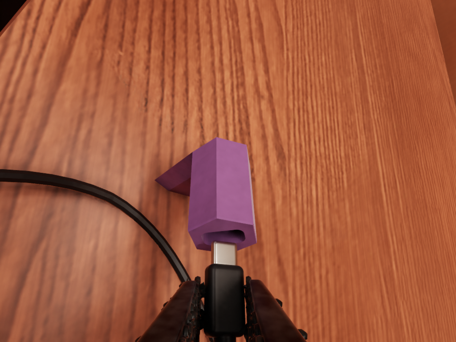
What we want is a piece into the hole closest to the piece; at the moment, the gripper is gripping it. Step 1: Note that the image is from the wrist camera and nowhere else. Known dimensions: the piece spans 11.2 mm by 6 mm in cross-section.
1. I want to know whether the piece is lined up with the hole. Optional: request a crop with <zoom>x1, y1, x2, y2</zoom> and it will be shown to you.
<zoom>110, 140, 310, 340</zoom>
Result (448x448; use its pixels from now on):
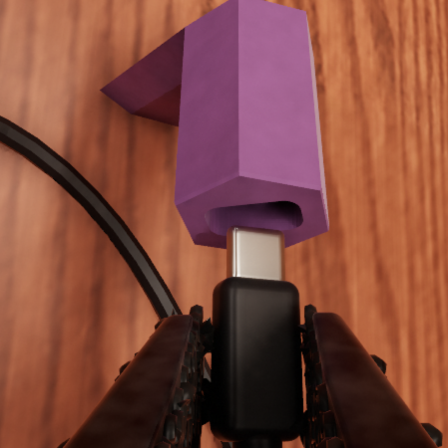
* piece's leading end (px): [255, 228]
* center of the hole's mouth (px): [254, 218]
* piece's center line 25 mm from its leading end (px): [257, 432]
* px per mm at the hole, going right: 7.3
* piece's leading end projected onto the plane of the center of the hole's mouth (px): [255, 218]

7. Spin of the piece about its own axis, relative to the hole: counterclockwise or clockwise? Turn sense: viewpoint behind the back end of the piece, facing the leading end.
clockwise

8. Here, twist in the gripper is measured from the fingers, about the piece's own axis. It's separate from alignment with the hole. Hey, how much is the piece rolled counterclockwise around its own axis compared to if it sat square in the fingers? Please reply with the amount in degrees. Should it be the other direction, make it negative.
-24.9

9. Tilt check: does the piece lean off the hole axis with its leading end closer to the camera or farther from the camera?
closer

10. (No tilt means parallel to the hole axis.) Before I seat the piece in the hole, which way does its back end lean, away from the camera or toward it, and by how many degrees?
Away from the camera, by 12.7 degrees.

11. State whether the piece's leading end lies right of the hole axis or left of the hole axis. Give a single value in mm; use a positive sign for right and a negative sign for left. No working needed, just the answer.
0.2
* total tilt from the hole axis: 12.8°
